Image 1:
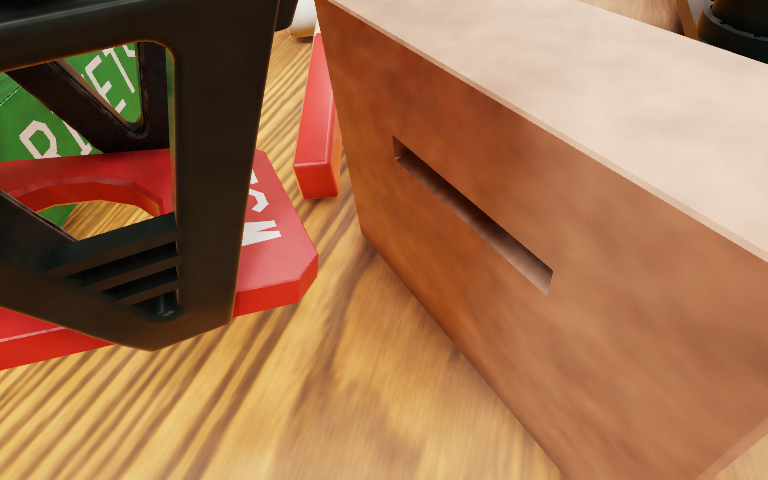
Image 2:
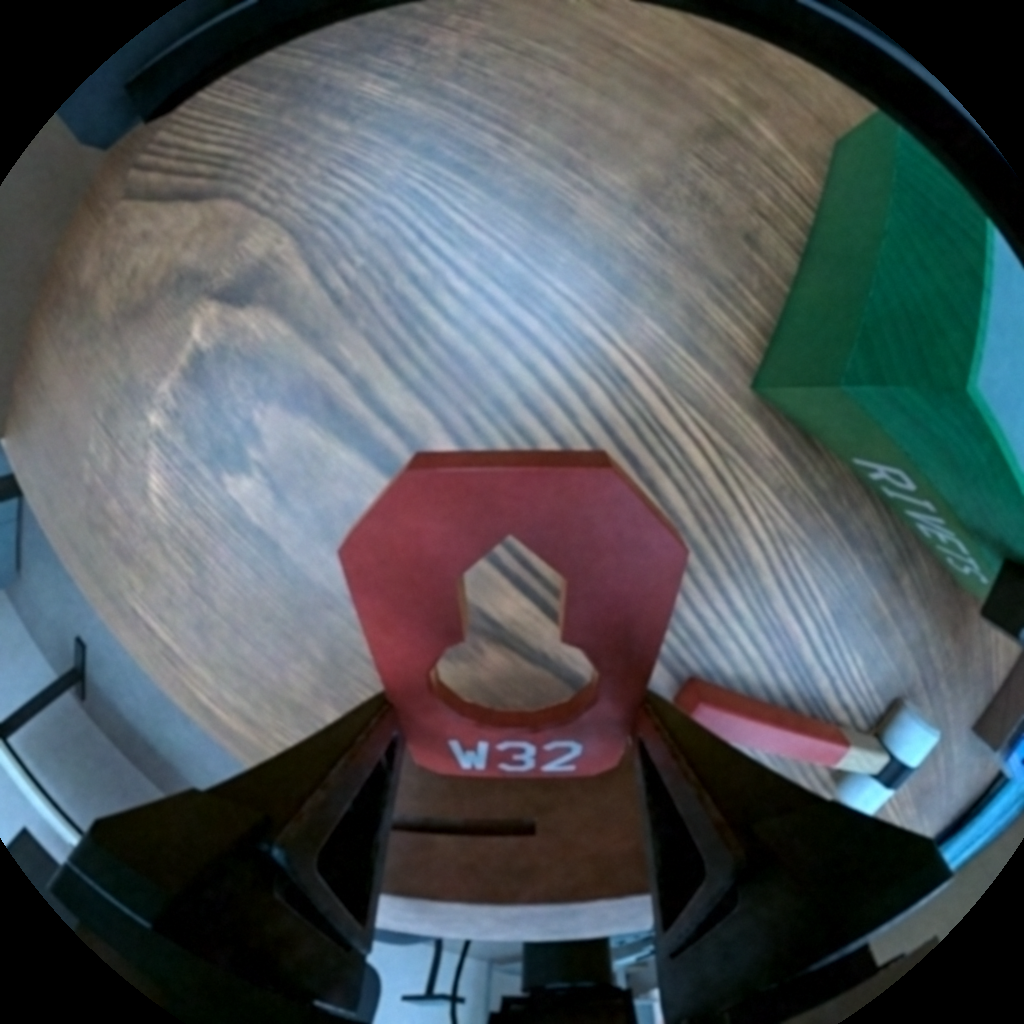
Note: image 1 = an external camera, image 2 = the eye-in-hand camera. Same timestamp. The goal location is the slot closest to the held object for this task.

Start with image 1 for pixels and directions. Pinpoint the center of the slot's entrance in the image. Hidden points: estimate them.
(458, 204)

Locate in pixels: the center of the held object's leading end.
(288, 207)

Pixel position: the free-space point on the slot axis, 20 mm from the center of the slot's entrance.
(383, 242)

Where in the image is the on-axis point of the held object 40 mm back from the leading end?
(100, 233)

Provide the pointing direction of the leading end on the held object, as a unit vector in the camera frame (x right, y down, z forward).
[0.89, -0.17, 0.41]

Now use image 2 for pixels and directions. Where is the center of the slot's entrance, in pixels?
(452, 826)

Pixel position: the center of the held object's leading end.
(516, 766)

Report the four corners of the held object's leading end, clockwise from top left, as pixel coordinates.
(437, 753), (596, 754), (598, 775), (434, 773)

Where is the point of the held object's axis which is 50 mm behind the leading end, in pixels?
(514, 664)

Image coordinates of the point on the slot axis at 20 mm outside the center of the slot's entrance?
(440, 794)

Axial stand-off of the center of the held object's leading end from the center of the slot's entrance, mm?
32.5 mm

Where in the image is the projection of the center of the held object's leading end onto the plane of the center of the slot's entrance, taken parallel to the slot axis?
(526, 824)

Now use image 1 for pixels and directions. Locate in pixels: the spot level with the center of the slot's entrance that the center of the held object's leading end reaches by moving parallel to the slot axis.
(400, 156)

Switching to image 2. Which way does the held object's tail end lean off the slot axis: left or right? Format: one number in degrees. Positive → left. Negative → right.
-0.7

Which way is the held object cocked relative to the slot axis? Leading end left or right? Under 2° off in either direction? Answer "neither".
neither

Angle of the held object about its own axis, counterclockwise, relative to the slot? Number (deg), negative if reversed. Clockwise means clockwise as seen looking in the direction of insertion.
0.0

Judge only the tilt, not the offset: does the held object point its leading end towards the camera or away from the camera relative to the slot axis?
away

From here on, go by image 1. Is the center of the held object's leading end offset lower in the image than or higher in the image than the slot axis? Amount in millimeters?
higher, 16.6 mm

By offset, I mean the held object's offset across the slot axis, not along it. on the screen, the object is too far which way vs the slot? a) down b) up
b

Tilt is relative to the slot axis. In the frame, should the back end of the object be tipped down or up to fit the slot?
down
